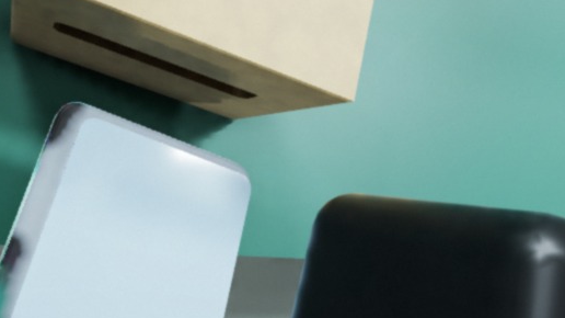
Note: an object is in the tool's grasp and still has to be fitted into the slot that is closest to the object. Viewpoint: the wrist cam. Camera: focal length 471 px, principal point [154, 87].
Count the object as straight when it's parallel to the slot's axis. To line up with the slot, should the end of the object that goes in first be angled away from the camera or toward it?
toward
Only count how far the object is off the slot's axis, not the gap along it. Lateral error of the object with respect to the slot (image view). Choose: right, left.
Right
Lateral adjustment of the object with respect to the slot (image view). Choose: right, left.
Left
